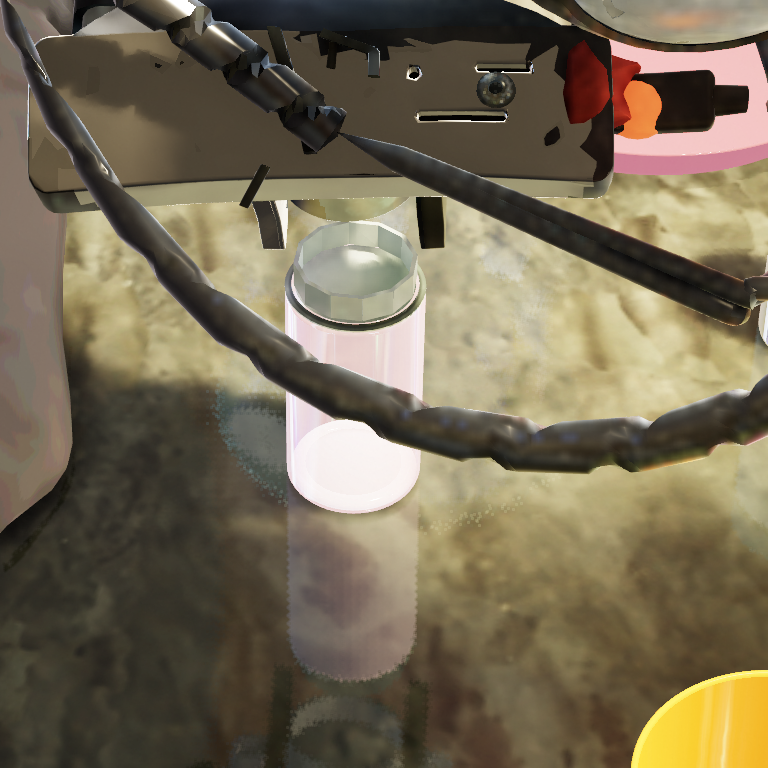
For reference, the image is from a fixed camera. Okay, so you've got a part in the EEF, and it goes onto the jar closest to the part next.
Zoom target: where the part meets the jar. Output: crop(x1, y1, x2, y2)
crop(240, 10, 570, 340)
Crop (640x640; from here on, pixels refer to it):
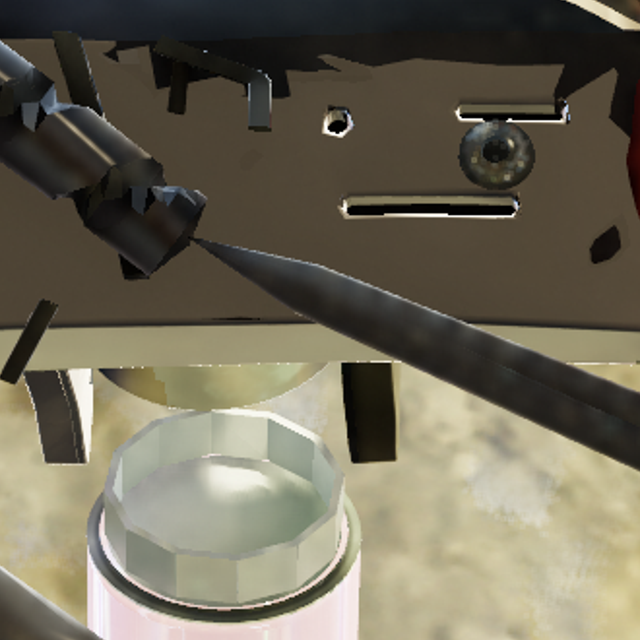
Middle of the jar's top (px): (223, 482)
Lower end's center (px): (216, 303)
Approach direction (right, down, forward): [-0.01, 0.74, 0.67]
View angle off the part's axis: 42 degrees
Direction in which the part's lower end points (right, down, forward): [0.07, 0.61, 0.79]
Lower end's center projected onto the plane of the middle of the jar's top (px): (214, 490)
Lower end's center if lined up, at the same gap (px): (225, 295)

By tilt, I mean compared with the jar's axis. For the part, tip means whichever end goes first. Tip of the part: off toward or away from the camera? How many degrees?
Away, 10°

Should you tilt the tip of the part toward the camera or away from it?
toward

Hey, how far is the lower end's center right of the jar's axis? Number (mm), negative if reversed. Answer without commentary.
-1.4

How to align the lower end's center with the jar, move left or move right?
Right

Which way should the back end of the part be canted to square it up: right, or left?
It should be canted right.

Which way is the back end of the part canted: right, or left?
It's canted left.

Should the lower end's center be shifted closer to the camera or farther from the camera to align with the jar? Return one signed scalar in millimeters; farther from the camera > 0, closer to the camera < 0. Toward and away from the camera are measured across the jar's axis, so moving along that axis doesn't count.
2.0
